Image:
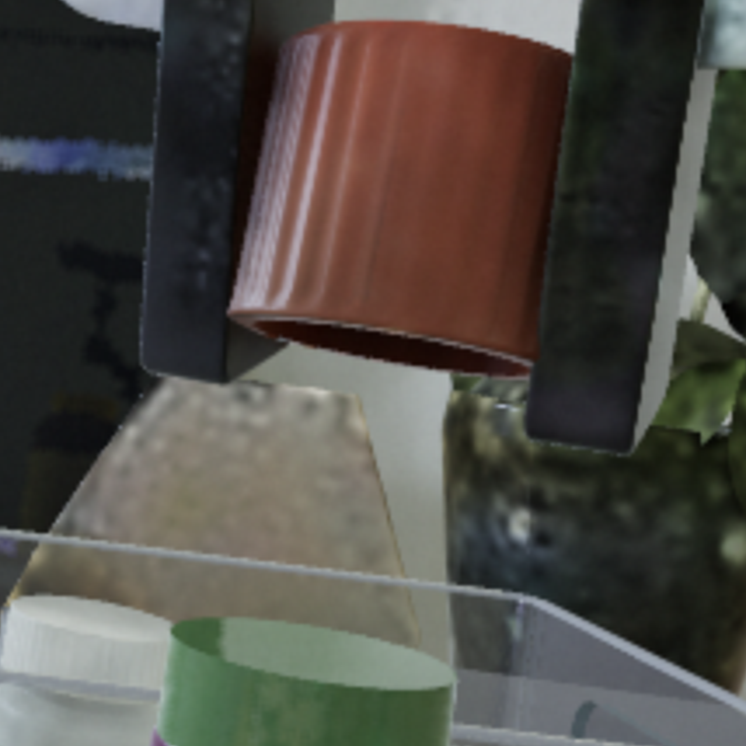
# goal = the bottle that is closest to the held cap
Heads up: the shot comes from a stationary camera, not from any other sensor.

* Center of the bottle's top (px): (311, 650)
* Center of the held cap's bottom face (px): (389, 349)
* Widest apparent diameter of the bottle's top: 293 px
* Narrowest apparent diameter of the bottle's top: 54 px
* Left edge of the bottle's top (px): (169, 625)
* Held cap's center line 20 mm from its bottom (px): (439, 86)
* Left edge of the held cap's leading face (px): (225, 320)
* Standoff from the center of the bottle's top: 22.6 mm
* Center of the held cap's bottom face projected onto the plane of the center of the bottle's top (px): (349, 653)
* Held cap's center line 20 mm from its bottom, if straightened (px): (425, 78)

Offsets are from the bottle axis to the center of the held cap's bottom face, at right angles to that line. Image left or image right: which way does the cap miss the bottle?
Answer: Image right

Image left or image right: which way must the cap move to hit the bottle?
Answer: Image left

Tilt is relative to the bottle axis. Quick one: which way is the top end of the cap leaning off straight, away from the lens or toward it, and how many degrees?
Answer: Away from the lens, 8°

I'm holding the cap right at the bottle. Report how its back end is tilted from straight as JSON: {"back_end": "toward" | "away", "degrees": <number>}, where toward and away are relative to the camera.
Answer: {"back_end": "away", "degrees": 8}

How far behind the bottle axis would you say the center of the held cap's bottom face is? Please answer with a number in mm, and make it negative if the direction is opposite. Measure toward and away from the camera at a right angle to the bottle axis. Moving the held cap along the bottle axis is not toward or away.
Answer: 1.4

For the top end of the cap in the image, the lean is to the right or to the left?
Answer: right

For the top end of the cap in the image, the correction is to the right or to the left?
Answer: left
